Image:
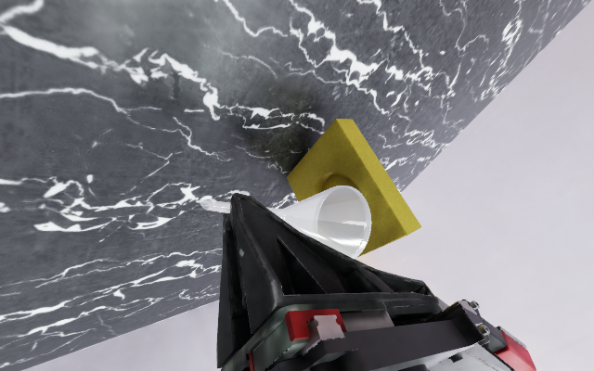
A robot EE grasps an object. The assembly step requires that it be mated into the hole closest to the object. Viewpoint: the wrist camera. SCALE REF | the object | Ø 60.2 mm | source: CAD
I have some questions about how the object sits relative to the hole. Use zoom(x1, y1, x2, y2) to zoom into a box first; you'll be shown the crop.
zoom(110, 41, 440, 371)
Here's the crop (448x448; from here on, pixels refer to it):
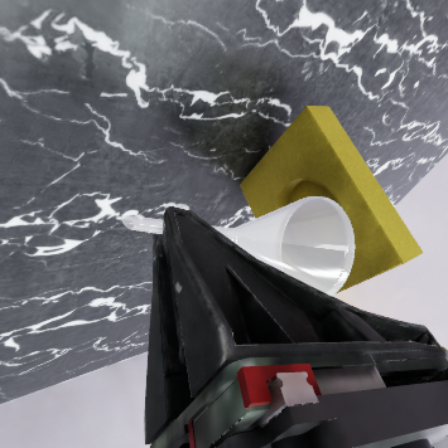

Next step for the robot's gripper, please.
Tilt the object's tail end 19 deg toward the bottom of the picture, pivoting on its leading end. Shift the object 1.3 cm toward the top of the picture and 1.0 cm to the far side. Then push it straight in.

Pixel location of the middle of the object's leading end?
[313, 247]

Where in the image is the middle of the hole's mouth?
[307, 226]

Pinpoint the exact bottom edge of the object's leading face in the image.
[318, 301]

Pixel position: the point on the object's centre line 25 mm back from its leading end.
[279, 243]

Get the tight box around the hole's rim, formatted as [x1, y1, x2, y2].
[274, 178, 348, 273]

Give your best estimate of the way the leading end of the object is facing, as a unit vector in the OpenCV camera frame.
[0.82, 0.18, 0.54]

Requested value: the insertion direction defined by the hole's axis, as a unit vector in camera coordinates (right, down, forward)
[0.77, -0.14, 0.62]

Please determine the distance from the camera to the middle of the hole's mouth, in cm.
21.2 cm

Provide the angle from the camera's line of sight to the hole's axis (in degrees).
44

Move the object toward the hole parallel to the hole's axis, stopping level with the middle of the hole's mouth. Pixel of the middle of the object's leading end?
[325, 242]
